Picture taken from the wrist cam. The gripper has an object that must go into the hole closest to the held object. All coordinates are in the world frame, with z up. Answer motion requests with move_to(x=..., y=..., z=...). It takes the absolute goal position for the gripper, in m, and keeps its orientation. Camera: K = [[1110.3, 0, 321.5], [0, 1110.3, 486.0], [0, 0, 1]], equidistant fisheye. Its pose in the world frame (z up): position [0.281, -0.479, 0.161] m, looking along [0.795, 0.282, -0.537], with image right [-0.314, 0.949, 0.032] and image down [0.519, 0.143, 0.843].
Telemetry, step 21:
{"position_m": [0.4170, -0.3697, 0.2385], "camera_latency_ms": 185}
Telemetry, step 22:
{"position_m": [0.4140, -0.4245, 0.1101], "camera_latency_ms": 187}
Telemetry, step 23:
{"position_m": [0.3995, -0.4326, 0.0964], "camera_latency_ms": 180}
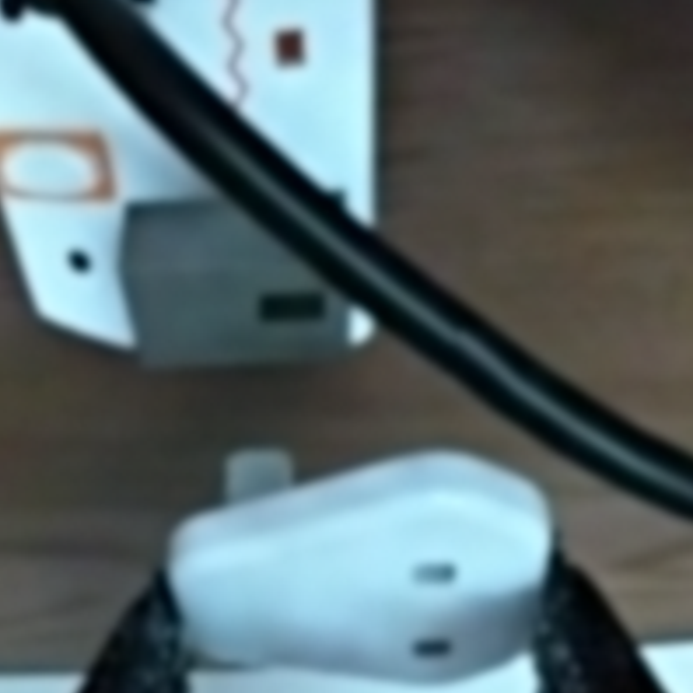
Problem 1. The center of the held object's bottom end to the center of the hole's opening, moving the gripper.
move_to(x=0.4054, y=-0.4258, z=0.0626)
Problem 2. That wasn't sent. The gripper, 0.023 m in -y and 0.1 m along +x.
move_to(x=0.4995, y=-0.4556, z=0.0964)
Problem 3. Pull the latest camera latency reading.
180 ms
